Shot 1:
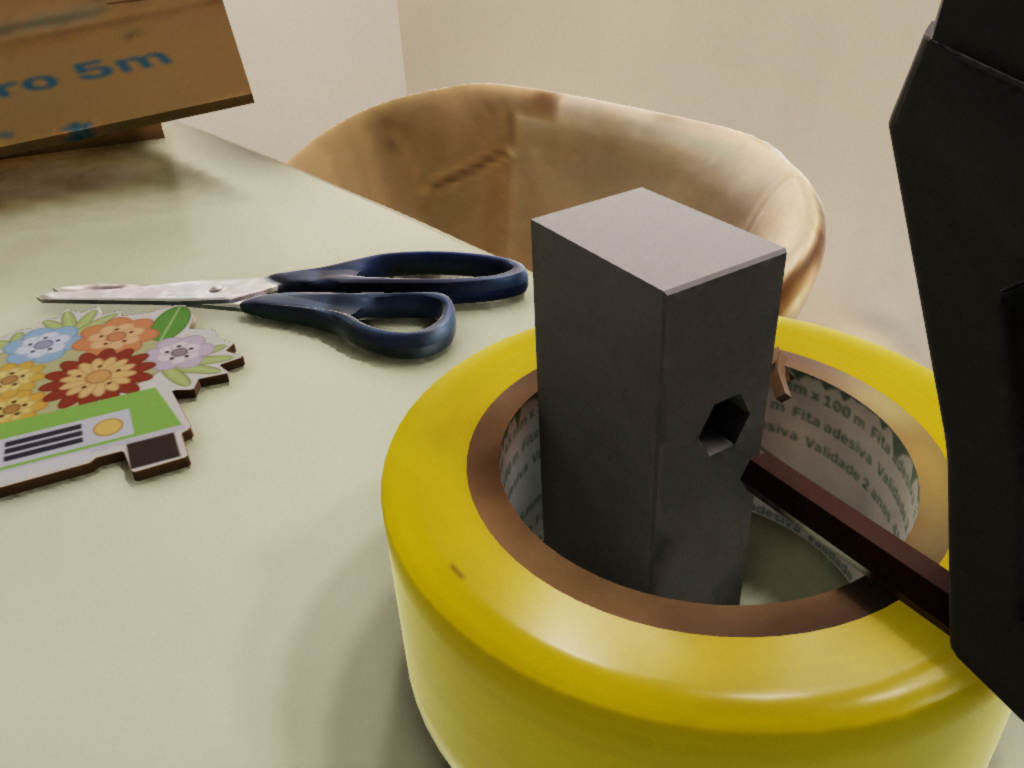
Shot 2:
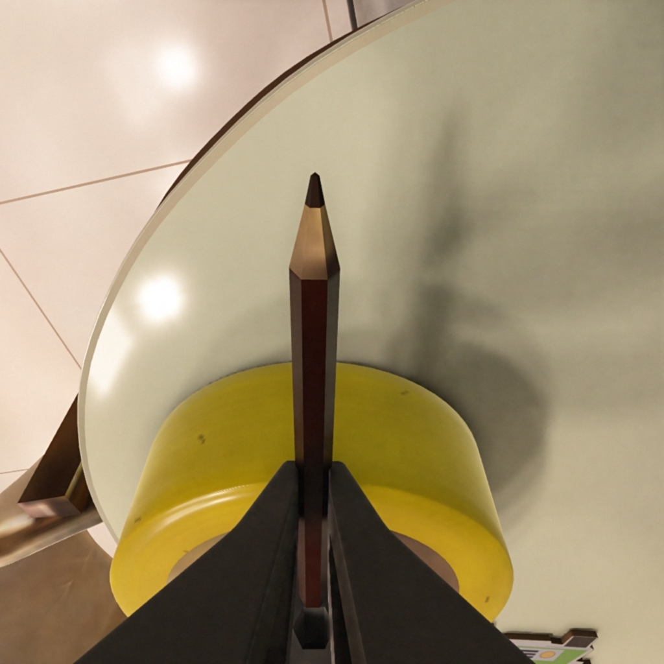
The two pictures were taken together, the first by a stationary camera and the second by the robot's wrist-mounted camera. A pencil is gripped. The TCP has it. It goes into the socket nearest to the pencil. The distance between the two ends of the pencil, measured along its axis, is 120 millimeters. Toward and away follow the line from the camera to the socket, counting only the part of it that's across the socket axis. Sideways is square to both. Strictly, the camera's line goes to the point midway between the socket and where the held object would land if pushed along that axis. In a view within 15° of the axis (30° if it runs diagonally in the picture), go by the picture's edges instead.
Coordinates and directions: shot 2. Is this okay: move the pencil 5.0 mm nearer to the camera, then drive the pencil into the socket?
Yes. It's already straight, so go ahead.
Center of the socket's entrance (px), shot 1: x=724, y=425
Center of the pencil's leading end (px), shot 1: x=756, y=470
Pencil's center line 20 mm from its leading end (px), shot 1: x=852, y=536
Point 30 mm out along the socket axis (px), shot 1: x=868, y=521
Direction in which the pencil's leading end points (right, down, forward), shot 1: [-0.52, -0.43, 0.74]
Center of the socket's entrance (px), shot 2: x=313, y=627
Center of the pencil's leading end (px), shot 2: x=313, y=595
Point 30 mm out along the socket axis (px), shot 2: x=312, y=572
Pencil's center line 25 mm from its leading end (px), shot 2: x=313, y=548
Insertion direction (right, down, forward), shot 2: [-0.01, 0.79, 0.61]
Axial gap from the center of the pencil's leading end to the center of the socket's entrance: 7.9 mm
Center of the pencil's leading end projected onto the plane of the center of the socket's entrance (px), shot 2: x=313, y=608
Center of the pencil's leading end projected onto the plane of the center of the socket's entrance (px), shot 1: x=723, y=447
